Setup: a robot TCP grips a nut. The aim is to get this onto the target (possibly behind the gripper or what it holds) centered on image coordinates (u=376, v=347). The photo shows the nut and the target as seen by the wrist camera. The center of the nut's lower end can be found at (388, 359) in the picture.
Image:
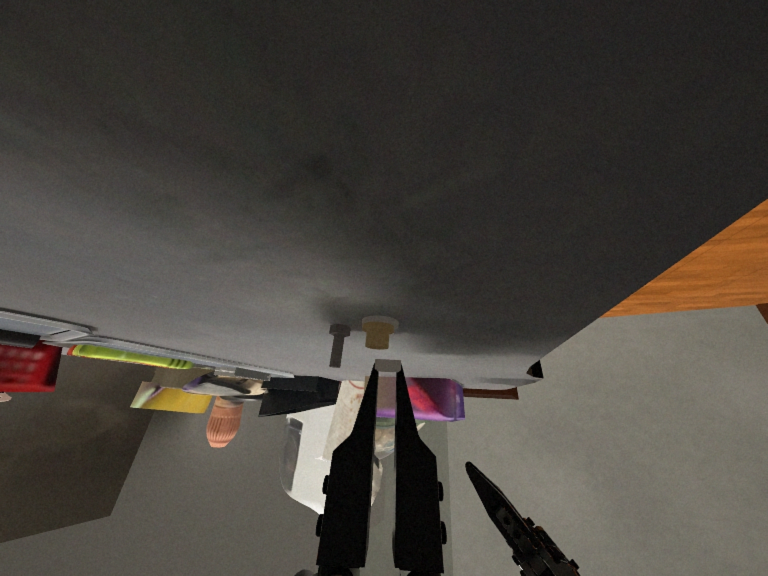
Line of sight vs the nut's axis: 89 degrees
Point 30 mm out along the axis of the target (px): (370, 429)
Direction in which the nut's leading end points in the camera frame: [0.05, -0.95, 0.30]
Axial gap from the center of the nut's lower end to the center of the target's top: 0.0035 m
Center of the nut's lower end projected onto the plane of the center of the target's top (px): (388, 351)
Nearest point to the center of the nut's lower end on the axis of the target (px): (376, 355)
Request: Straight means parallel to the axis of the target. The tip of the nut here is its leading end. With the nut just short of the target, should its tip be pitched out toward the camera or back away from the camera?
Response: Back away from the camera
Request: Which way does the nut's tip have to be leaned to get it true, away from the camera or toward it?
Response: Away
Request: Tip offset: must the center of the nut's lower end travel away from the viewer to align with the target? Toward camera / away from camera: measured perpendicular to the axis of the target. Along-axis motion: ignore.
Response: No
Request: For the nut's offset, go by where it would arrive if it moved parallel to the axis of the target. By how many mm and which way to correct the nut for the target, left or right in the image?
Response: 5.2 mm left
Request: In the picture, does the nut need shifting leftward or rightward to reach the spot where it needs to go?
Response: It needs shifting leftward.
